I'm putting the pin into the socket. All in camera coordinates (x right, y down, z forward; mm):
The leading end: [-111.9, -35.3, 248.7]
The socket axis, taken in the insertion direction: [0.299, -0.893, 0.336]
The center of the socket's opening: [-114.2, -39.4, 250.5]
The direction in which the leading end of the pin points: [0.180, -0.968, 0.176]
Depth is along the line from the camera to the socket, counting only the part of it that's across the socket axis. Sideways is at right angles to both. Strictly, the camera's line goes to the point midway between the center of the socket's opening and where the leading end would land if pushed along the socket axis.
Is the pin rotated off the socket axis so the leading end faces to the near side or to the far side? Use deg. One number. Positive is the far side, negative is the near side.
-5

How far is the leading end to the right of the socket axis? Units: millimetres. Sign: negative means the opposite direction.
3

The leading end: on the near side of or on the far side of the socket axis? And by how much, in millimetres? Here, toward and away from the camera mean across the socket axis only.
2 mm to the near side

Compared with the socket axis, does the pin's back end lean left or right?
right
